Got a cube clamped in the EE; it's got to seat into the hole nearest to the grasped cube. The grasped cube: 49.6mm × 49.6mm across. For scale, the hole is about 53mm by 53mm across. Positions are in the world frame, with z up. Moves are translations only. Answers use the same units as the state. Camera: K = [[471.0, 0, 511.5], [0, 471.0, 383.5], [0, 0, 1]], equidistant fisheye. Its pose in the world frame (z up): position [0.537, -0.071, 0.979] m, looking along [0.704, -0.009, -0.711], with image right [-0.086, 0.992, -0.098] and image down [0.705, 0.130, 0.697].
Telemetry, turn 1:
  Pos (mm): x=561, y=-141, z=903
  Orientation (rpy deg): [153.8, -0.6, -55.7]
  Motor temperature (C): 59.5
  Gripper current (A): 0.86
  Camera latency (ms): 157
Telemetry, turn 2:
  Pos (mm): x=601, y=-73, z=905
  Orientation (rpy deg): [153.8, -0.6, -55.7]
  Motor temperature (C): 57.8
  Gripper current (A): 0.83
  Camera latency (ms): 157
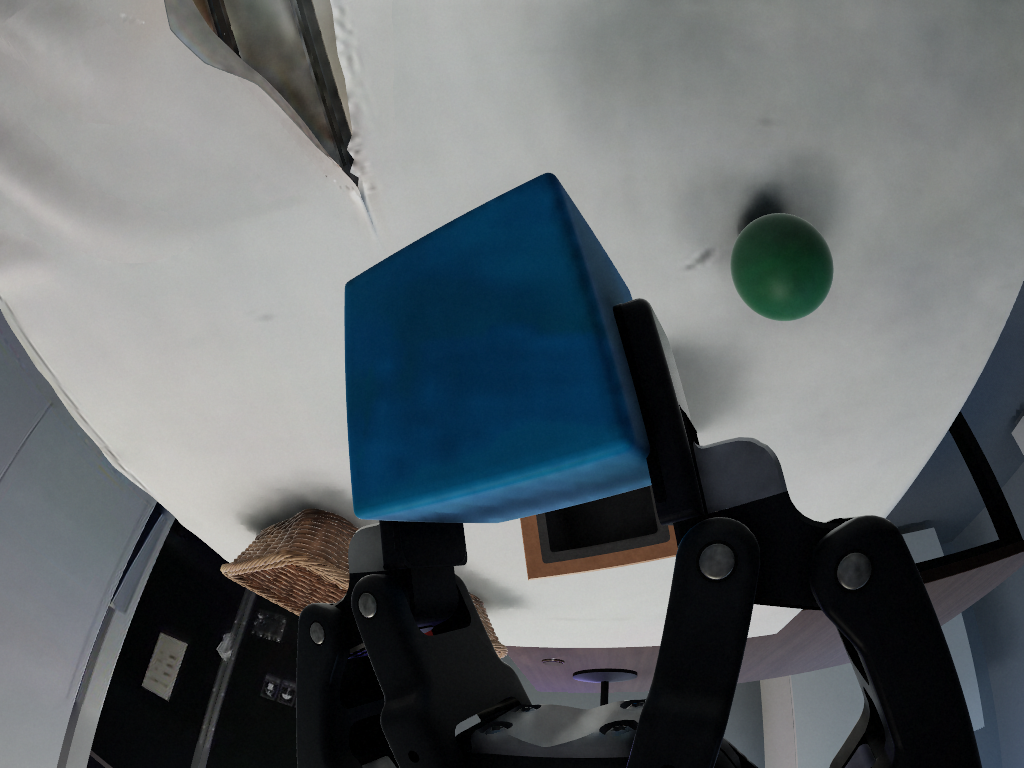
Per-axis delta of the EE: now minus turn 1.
x=40, y=68, z=2
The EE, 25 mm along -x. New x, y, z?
x=576, y=-73, z=905
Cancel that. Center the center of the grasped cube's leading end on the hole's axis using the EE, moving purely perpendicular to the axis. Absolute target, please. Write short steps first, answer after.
Now at x=601, y=-73, z=905
Move by x=19, y=-23, z=5
x: 601 + 19 = 620
y: -73 - 23 = -96
z: 905 + 5 = 910
Answer: x=620, y=-96, z=910
